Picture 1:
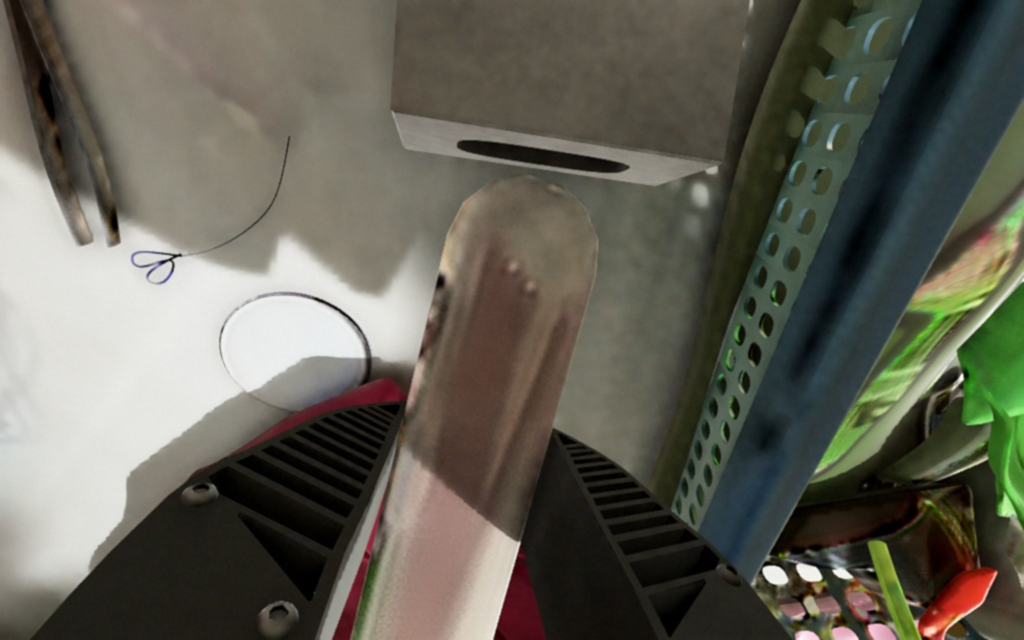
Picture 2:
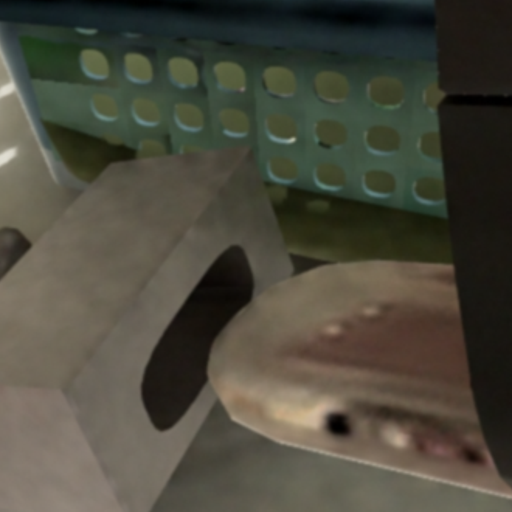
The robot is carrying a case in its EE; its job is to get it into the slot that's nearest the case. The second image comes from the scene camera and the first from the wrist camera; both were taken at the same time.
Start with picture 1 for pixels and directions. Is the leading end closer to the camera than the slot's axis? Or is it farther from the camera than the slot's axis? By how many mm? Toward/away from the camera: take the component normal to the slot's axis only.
0 mm
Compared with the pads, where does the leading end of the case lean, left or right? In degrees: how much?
left, 0.3°
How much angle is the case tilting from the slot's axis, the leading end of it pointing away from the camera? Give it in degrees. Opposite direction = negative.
1.1
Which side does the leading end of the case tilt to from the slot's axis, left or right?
right
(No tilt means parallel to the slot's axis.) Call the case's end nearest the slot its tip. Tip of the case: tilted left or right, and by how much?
Right by 8.7°
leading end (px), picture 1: (542, 180)
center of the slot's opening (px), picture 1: (544, 157)
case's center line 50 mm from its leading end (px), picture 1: (485, 400)
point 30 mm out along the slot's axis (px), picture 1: (529, 298)
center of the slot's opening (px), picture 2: (202, 331)
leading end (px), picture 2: (230, 331)
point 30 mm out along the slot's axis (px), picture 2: (404, 335)
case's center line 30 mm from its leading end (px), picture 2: (431, 360)
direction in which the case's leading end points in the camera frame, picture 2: [-0.67, -0.05, 0.74]
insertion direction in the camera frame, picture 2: [-0.75, 0.05, 0.66]
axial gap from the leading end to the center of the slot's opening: 5 mm
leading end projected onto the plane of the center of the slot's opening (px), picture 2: (203, 331)
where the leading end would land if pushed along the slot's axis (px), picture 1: (545, 158)
